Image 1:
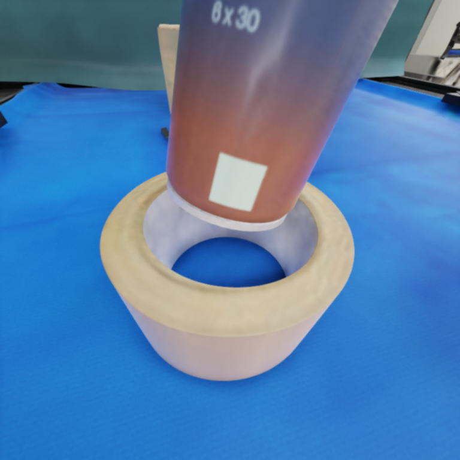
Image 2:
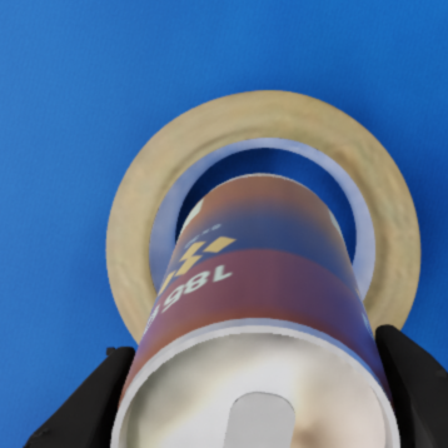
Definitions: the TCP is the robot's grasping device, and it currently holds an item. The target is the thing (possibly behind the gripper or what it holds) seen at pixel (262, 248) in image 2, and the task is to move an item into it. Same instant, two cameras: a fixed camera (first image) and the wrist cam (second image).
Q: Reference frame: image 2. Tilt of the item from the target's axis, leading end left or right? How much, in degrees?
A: left, 1°
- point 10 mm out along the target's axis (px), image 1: (231, 196)
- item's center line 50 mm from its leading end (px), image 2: (259, 319)
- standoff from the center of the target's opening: 1.15 cm

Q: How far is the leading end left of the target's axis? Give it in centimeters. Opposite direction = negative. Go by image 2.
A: -0.01
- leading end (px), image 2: (261, 248)

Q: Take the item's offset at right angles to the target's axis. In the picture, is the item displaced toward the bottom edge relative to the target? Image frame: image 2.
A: No

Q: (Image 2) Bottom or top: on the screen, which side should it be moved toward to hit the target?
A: bottom
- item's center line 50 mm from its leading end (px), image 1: (274, 40)
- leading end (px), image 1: (228, 194)
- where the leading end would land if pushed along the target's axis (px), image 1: (228, 215)
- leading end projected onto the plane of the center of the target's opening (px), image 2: (262, 245)

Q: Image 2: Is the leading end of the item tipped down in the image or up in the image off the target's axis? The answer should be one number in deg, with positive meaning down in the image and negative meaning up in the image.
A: -16
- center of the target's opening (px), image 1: (230, 215)
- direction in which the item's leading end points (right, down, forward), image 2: [-0.03, -0.26, 0.97]
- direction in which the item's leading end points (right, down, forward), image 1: [-0.26, 0.79, 0.55]

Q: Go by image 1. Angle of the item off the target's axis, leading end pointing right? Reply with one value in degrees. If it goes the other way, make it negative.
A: -13

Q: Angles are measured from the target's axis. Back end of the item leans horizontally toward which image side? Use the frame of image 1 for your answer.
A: Right
